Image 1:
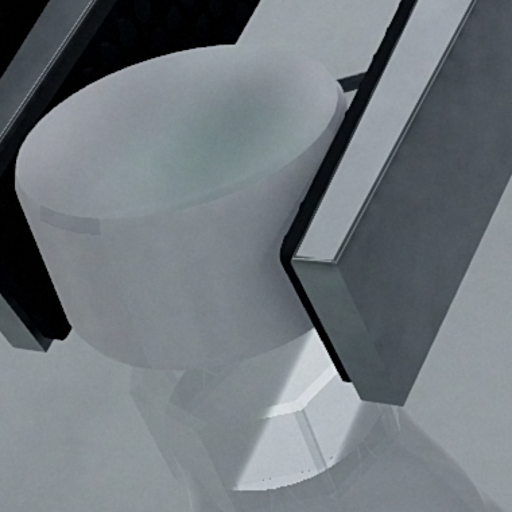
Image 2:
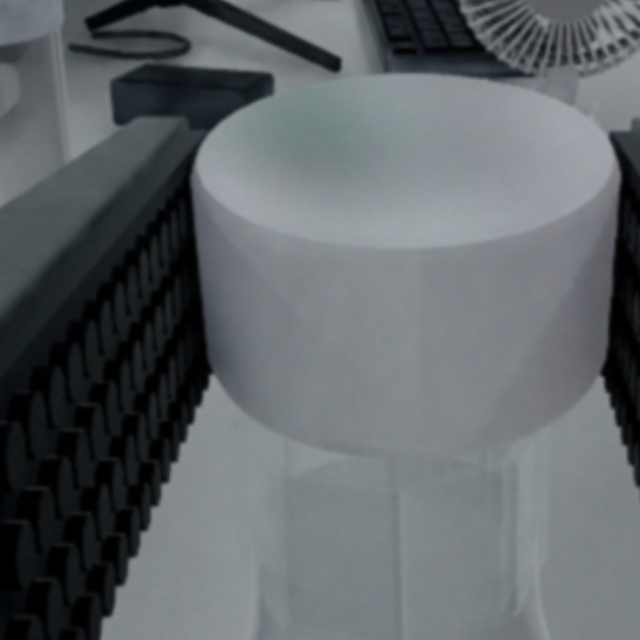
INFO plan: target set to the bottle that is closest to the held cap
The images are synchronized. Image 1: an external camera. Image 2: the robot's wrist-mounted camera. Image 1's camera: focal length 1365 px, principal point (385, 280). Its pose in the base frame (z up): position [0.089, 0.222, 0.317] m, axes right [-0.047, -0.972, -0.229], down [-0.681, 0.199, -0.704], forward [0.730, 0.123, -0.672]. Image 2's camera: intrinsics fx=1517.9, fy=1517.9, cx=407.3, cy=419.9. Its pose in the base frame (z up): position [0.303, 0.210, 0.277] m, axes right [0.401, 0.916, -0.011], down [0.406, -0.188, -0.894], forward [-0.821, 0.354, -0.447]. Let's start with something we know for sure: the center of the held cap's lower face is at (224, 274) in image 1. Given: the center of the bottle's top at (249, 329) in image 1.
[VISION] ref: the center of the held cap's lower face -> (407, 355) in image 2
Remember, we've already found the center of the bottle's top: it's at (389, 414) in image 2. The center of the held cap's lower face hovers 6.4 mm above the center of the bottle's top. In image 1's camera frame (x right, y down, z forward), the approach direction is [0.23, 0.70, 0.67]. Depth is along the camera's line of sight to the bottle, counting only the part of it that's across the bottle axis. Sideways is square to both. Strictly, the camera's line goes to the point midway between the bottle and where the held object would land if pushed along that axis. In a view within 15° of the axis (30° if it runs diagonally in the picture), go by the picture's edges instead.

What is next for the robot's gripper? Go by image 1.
Swing the held cap's back end 5° to the left and 6° nearer to the camera, pivoting on its leading end. Move the held cap 2.3 mm nearer to the camera. Then guide it straight on.
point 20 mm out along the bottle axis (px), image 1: (188, 189)
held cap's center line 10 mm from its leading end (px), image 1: (199, 195)
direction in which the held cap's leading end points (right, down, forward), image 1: [0.19, 0.79, 0.58]
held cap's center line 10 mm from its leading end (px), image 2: (406, 248)
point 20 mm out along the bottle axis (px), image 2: (385, 193)
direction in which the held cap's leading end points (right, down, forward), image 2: [0.01, 0.83, 0.56]
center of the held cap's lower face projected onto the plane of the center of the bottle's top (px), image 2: (408, 422)
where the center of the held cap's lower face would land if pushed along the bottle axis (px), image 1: (242, 316)
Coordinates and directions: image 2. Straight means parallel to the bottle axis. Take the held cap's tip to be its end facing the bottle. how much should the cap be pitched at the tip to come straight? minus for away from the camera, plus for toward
+7°
